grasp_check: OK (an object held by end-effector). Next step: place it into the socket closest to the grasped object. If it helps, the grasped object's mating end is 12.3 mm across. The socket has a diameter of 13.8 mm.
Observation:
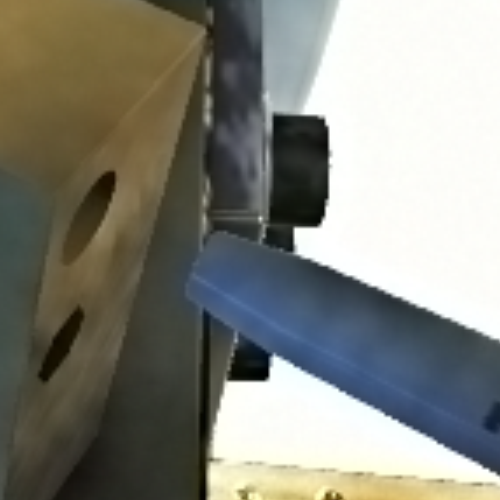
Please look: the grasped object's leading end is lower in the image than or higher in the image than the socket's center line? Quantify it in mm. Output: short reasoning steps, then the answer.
Leading end at (201, 263), socket at (89, 218)
Gap along the axis ≈ 15.5 mm
Pushed straight in, it lands at (93, 207)
Its miss has a component of 11.7 px up in the image
Scale that way ≈ 7.76 px/mm
Offset = 11.7 / 7.76 = 1.5 mm
Answer: higher, 1.5 mm

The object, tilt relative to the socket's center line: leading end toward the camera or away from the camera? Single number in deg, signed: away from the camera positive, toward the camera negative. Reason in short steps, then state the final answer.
If it were straight, the object would be seen about 81° from end-on
It's seen about 80° from end-on
Its tail end leans 81 - 80 = 1° toward the camera, so its leading end points away from the camera
Answer: 1

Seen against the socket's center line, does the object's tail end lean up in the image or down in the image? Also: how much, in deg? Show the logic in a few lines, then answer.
Leading end at (201, 263)
30 mm back along its center line: (439, 378)
If it were straight, that would be at (435, 384)
The difference has a component of 7.1 px up in the image
At about 8.74 px/mm, that's 7.1 / 8.74 = 0.8 mm
Its tail end leans asin(0.8 / 30) = 2° that way, so its leading end points down in the image
Answer: up, 2°
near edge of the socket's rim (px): (76, 211)
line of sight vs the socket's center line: 75°
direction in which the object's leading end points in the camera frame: [-0.83, -0.41, 0.37]
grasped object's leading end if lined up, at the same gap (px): (196, 274)
